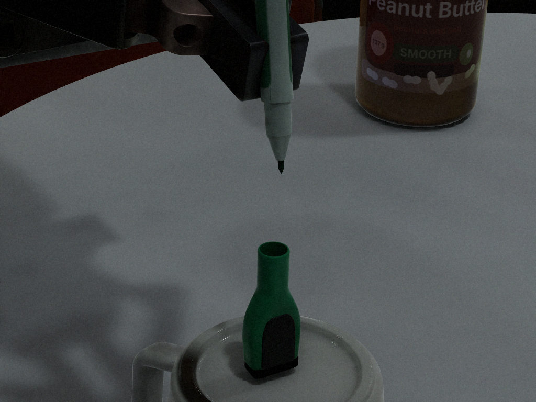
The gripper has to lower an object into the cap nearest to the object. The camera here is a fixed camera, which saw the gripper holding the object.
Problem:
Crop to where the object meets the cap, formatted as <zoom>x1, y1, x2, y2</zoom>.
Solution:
<zoom>130, 40, 390, 300</zoom>
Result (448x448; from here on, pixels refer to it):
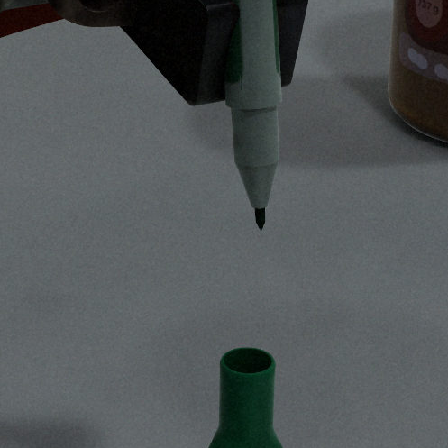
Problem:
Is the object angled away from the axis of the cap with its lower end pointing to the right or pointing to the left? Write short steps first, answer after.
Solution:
Lower end at (261, 231)
30 mm back along its center line: (252, 75)
If it were straight, that would be at (265, 83)
The difference has a component of 13.2 px to the left
At about 5.53 px/mm, that's 13.2 / 5.53 = 2.4 mm
Its back end leans asin(2.4 / 30) = 5° that way, so its lower end points to the right
=> Right
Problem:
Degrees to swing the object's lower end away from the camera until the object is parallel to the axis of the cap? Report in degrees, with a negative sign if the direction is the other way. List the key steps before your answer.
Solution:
Lower end at (261, 231)
30 mm back along its center line: (252, 75)
If it were straight, that would be at (265, 83)
The difference has a component of 9.3 px further from the camera
At about 2.14 px/mm, that's 9.3 / 2.14 = 4.3 mm
Its back end leans asin(4.3 / 30) = 8° that way, so its lower end points nearer to the camera
=> 8
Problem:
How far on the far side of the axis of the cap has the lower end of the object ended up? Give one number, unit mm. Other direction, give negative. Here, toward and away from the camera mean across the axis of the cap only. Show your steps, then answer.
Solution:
Lower end at (261, 231), cap at (247, 360)
Gap along the axis ≈ 27.3 mm
Pushed straight in, it lands at (257, 357)
Its miss has a component of 3.8 px further from the camera
Scale that way ≈ 2.65 px/mm
Offset = 3.8 / 2.65 = 1.4 mm
=> 1.4
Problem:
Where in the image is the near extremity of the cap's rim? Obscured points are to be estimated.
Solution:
(247, 373)
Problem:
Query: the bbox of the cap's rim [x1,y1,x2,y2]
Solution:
[223, 348, 271, 373]
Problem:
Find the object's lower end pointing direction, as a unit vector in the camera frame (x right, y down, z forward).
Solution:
[0.06, 0.94, 0.34]
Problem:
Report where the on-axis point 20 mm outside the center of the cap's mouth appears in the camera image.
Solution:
(250, 269)
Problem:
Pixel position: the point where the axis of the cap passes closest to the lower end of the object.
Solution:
(251, 235)
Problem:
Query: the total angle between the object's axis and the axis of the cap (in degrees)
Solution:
10°
